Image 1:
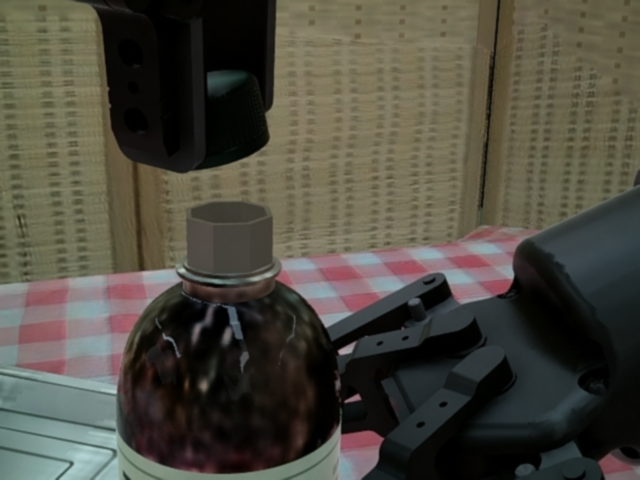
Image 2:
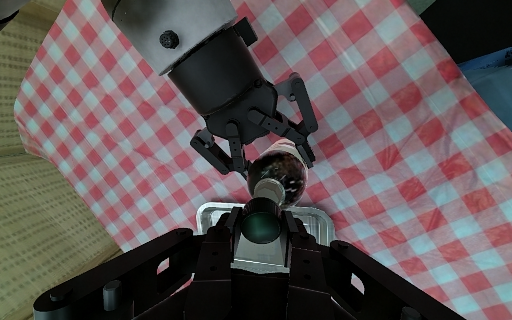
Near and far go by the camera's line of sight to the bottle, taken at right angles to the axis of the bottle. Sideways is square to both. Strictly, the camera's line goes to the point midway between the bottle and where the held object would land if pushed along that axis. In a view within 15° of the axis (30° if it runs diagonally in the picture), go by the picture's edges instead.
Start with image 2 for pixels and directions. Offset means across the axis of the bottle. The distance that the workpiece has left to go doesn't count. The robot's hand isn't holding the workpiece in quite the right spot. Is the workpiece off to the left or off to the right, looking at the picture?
It's off to the right.
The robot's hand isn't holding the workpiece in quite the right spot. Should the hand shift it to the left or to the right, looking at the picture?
It should shift it to the left.
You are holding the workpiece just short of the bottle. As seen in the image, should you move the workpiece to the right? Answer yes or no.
No
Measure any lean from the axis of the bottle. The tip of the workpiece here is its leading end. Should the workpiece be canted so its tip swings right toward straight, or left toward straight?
Right
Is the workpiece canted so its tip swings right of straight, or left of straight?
Left
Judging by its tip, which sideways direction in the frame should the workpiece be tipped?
Right
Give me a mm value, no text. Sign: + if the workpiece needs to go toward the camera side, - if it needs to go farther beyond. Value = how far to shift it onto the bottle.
3
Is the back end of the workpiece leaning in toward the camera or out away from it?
away
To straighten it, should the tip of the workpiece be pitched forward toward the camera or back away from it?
The tip should be pitched back away from the camera.
